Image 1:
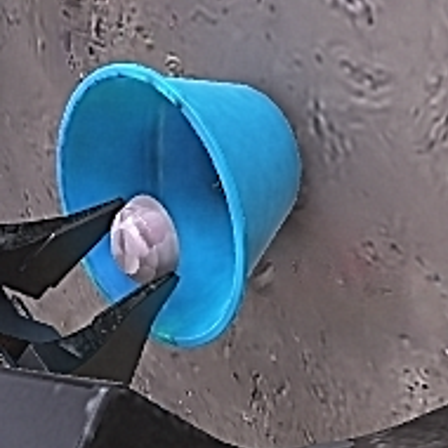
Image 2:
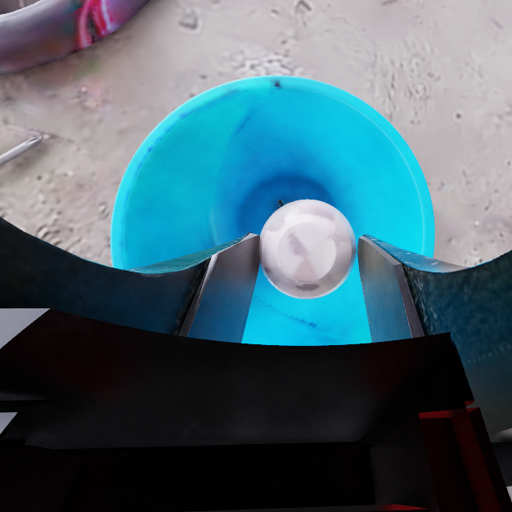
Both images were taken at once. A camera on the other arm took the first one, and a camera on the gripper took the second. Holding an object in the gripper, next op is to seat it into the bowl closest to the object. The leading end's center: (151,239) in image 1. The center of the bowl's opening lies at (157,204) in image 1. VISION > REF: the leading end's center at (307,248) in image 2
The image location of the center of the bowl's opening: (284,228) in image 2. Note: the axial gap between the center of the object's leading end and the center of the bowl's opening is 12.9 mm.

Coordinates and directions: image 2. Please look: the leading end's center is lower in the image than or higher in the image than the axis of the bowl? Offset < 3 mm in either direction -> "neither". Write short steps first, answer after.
Leading end at (307,248), bowl at (284,228)
Gap along the axis ≈ 12.9 mm
Pushed straight in, it lands at (306,245)
Its miss has a component of 17.4 px toward the bottom of the picture
Scale that way ≈ 1.77 px/mm
Offset = 17.4 / 1.77 = 9.8 mm
Answer: Lower

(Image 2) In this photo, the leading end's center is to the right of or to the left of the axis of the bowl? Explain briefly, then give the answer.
Leading end at (307,248), bowl at (284,228)
Gap along the axis ≈ 12.9 mm
Pushed straight in, it lands at (306,245)
Its miss has a component of 22.1 px to the right
Scale that way ≈ 1.77 px/mm
Offset = 22.1 / 1.77 = 12.5 mm
Answer: Right

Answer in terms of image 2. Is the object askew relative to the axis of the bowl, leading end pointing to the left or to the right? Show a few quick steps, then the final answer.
Leading end at (307,248)
20 mm back along its center line: (306,251)
If it were straight, that would be at (309,253)
The difference has a component of 3.0 px to the left
At about 2.24 px/mm, that's 3.0 / 2.24 = 1.3 mm
Its rear end leans asin(1.3 / 20) = 4° that way, so its leading end points to the right
Answer: Right

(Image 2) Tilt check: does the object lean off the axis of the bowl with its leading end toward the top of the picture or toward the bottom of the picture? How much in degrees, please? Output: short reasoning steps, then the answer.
Leading end at (307,248)
20 mm back along its center line: (306,251)
If it were straight, that would be at (309,253)
The difference has a component of 1.9 px toward the top of the picture
At about 2.27 px/mm, that's 1.9 / 2.27 = 0.8 mm
Its rear end leans asin(0.8 / 20) = 2° that way, so its leading end points toward the bottom of the picture
Answer: 2° down

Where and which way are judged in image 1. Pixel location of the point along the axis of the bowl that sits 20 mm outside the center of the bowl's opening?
(134,216)

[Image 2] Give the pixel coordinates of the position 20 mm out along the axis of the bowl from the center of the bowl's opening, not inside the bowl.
(282,230)

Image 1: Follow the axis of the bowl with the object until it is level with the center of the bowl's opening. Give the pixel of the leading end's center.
(165,230)
